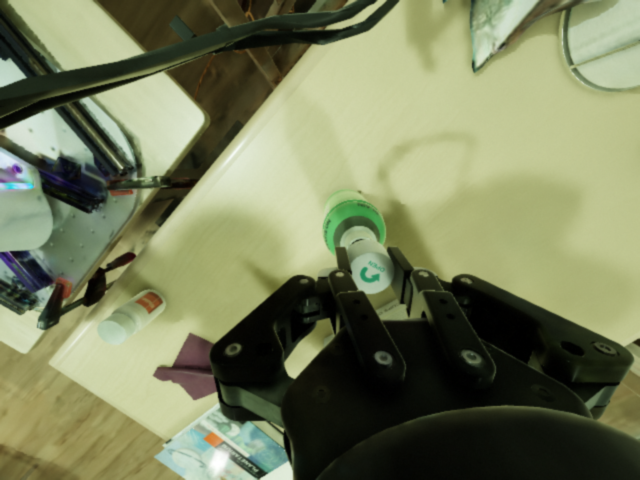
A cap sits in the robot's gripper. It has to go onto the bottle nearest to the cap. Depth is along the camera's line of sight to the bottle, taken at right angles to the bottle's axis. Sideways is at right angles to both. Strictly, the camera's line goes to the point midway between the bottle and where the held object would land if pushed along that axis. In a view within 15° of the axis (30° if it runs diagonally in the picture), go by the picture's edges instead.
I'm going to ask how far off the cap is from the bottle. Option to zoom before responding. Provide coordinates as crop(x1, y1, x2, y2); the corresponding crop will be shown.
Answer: crop(320, 220, 420, 320)
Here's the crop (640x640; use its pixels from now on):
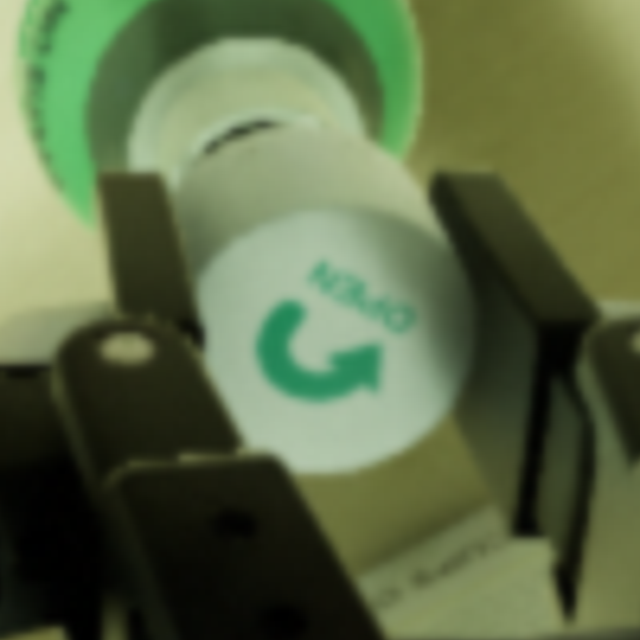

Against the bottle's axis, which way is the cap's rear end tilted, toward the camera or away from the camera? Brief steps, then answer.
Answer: If it were straight, the cap would be seen about 23° from end-on
It's seen about 27° from end-on
Its rear end leans 27 - 23 = 4° away from the camera, so its leading end points toward the camera
=> Away

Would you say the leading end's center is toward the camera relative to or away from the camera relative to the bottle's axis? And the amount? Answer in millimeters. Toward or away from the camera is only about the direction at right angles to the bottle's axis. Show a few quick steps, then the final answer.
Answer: Leading end at (290, 255), bottle at (266, 201)
Gap along the axis ≈ 28.2 mm
Pushed straight on, it lands at (257, 173)
Its miss has a component of 29.0 px toward the camera
Scale that way ≈ 7.45 px/mm
Offset = 29.0 / 7.45 = 3.9 mm
=> 3.9 mm toward
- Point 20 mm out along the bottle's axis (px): (290, 259)
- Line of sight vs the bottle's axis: 21 degrees
